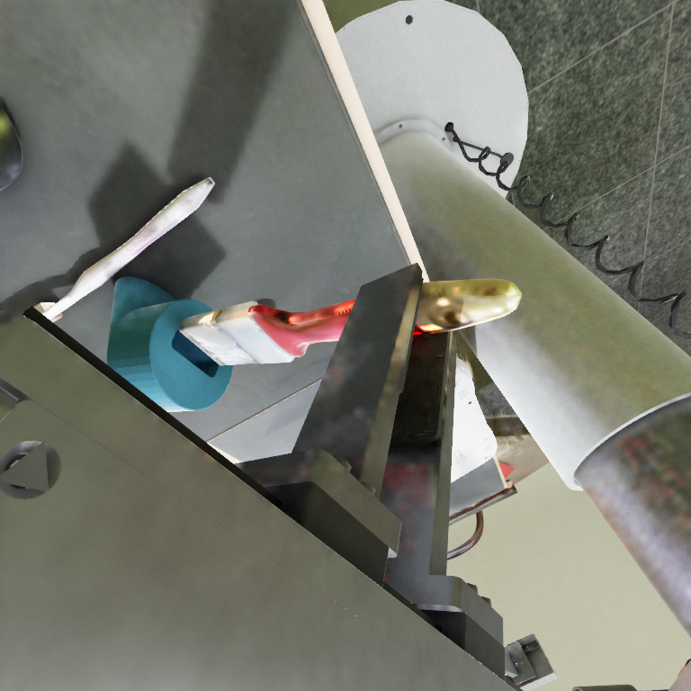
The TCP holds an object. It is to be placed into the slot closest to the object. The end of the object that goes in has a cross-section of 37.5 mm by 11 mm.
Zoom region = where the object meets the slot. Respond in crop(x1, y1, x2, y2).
crop(90, 120, 430, 460)
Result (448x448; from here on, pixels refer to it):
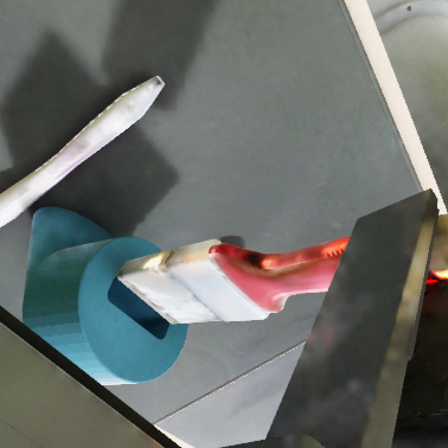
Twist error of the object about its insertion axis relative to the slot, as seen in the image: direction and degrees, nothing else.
clockwise 8°
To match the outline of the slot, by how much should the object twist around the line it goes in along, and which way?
Anticlockwise, 8°.
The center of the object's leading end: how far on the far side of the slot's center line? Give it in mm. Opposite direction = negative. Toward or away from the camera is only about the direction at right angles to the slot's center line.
0
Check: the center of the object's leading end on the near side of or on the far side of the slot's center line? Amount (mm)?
0 mm
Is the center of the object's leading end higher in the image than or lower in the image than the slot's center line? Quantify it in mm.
7 mm higher
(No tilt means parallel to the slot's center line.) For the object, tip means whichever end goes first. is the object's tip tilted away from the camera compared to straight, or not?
yes
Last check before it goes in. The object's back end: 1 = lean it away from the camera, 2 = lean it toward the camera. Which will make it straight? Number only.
1
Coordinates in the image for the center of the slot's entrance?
(140, 309)
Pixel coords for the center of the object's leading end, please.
(149, 293)
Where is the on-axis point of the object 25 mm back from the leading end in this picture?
(176, 289)
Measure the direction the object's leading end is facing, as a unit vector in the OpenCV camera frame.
[-0.71, 0.07, 0.70]
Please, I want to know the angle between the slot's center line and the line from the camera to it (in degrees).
46
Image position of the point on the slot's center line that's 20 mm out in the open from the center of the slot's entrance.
(173, 304)
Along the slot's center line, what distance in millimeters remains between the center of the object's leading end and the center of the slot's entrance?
7 mm
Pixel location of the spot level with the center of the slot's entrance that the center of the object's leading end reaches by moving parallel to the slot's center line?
(137, 295)
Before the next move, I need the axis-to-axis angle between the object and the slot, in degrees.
19
